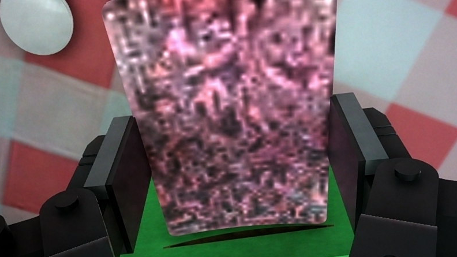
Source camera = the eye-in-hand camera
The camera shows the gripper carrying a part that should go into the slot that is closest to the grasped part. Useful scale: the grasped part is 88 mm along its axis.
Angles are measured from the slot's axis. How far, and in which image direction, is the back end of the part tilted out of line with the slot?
2.4° to the right
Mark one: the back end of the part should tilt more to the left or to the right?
left
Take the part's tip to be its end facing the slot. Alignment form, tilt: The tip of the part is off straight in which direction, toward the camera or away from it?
The tip is off straight by 12.7° away from the camera.
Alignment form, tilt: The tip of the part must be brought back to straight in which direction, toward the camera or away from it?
The tip must be brought back 12.7° toward the camera.
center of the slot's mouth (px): [246, 233]
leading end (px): [247, 227]
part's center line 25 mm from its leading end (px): [240, 178]
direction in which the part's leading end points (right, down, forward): [0.12, 0.74, 0.66]
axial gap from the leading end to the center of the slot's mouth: 3 mm
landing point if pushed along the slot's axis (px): [248, 233]
